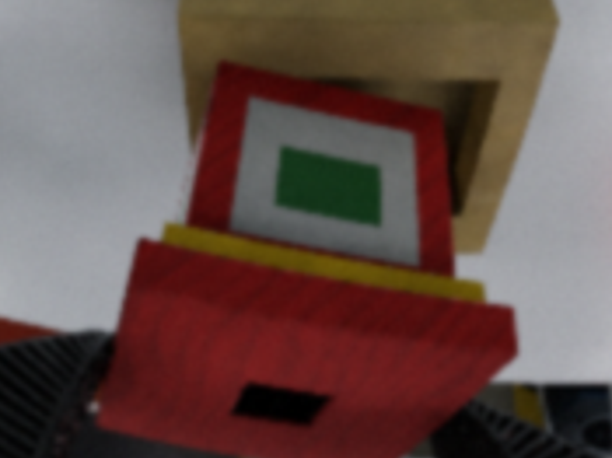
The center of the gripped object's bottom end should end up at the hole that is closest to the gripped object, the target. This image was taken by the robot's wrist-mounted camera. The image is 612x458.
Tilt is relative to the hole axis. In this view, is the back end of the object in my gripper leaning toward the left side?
Yes
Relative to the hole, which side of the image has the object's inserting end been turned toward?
Right
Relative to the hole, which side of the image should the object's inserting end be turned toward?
Left
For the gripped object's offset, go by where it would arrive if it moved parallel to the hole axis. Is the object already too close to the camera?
Yes
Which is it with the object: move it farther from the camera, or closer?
Move it farther from the camera, 2.4 mm.
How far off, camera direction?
2.4 mm too close to the camera.
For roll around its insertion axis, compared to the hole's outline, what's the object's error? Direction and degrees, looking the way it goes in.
Clockwise 14°
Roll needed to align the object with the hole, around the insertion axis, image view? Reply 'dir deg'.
ccw 14
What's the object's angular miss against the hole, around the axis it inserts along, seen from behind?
14 degrees clockwise
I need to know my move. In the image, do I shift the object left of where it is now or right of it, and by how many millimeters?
Right of it, 17.9 mm
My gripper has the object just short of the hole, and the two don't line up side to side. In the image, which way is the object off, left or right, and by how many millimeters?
Left, 17.9 mm
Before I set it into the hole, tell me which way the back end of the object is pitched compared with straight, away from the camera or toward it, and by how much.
Toward the camera by 2°
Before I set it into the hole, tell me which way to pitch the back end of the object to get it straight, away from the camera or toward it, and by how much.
Away from the camera by 2°
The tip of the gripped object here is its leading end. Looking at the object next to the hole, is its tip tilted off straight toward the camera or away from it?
Its tip is tilted off away from the camera.
